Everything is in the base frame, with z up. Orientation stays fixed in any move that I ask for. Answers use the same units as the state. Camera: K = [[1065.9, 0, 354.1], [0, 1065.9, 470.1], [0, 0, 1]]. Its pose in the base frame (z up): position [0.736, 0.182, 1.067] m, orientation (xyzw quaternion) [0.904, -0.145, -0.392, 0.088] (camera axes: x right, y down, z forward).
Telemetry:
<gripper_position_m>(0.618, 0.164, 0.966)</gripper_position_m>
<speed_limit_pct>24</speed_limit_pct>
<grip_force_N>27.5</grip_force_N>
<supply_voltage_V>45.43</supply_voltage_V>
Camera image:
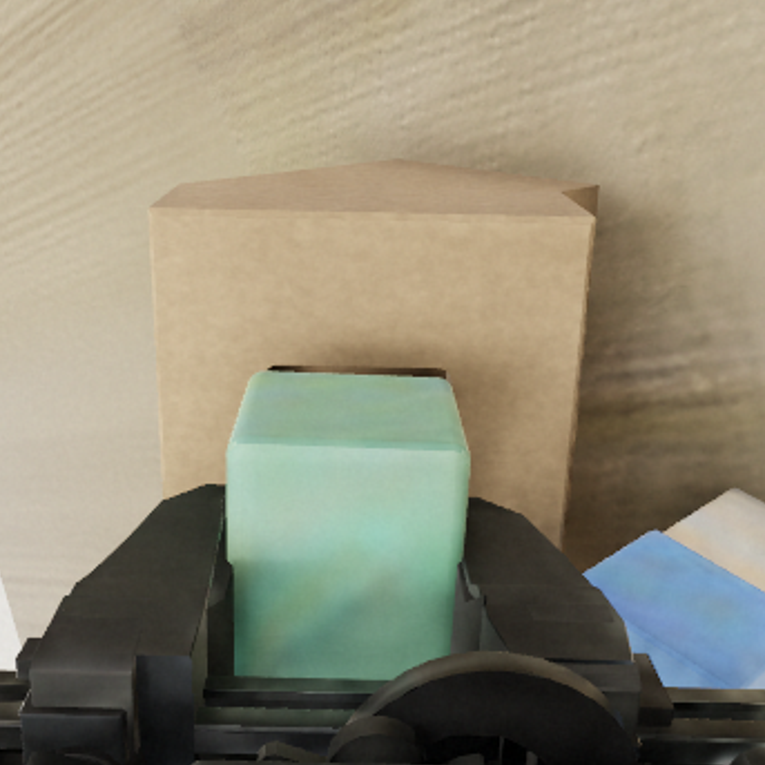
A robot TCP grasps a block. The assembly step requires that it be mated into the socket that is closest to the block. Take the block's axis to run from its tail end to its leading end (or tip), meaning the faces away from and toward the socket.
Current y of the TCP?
0.164
